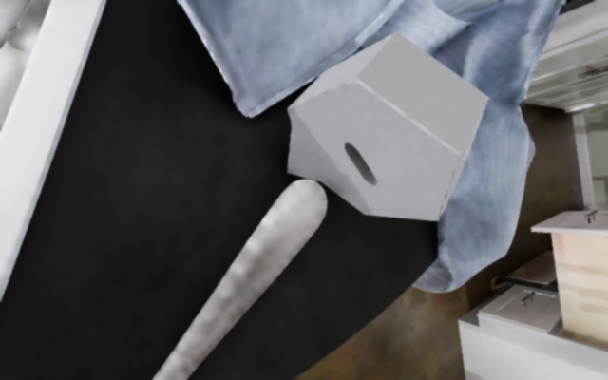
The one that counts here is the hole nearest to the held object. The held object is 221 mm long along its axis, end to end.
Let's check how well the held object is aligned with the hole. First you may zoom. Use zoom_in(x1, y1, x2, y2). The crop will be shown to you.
zoom_in(170, 50, 470, 350)
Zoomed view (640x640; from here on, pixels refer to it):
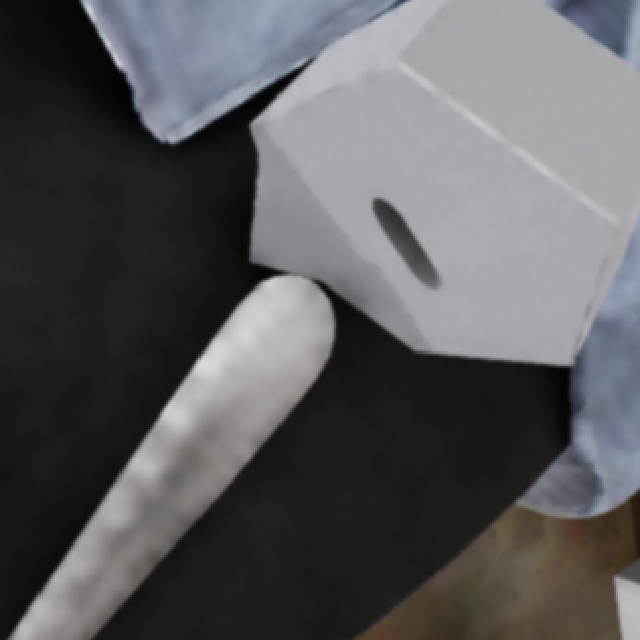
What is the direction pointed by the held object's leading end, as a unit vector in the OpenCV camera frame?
[0.59, -0.75, 0.29]
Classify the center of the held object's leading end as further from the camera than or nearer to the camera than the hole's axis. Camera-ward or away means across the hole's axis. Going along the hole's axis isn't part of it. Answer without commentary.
Further
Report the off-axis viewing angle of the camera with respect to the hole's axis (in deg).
55
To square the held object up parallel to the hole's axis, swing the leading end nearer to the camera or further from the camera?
Further
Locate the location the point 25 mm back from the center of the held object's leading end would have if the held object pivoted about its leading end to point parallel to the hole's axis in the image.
(238, 397)
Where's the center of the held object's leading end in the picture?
(320, 289)
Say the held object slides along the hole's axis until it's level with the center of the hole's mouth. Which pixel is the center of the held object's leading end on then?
(355, 243)
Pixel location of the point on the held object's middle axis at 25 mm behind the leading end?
(235, 399)
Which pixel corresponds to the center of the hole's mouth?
(407, 246)
